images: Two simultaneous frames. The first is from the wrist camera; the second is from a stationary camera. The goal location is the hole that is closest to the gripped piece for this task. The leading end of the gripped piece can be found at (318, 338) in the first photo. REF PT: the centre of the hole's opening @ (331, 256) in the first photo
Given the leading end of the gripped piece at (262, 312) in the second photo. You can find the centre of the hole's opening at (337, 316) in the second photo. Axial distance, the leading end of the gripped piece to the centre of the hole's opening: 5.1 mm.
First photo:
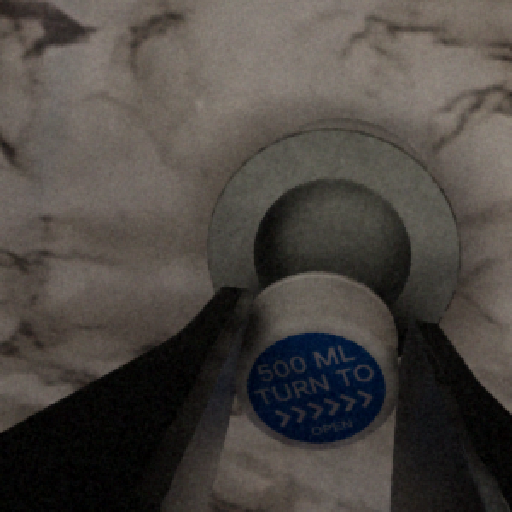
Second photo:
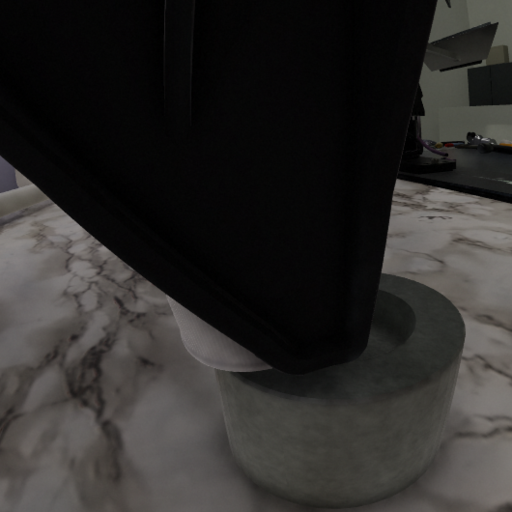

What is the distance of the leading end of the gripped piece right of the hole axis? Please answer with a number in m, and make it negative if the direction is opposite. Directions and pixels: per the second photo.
-0.015
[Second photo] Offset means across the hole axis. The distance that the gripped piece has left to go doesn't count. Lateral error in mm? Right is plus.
-15 mm
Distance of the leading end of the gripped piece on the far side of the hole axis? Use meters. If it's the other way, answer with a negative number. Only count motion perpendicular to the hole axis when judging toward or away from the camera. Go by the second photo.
-0.006
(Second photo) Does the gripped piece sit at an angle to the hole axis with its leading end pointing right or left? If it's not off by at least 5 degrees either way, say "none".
right
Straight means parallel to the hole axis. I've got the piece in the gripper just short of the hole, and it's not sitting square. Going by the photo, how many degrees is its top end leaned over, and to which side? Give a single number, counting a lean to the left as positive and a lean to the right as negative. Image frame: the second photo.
8°
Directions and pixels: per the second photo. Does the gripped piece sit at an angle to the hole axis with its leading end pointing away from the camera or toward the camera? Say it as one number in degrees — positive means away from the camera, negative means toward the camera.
9
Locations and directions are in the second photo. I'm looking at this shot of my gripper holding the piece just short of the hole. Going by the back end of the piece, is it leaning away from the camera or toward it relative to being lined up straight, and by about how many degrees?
Toward the camera, 9°
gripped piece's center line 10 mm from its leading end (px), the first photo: (317, 371)
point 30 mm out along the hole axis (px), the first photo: (319, 312)
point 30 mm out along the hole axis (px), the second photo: (334, 169)
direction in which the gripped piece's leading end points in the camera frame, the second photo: [0.21, 0.93, 0.32]
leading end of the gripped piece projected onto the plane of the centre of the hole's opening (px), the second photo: (264, 335)
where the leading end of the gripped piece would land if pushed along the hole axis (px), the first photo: (320, 328)
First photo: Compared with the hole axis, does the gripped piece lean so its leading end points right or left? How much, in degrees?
left, 6 degrees
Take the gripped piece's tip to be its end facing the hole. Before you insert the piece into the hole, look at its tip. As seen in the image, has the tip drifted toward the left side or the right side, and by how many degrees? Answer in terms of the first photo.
The left side, 6 degrees
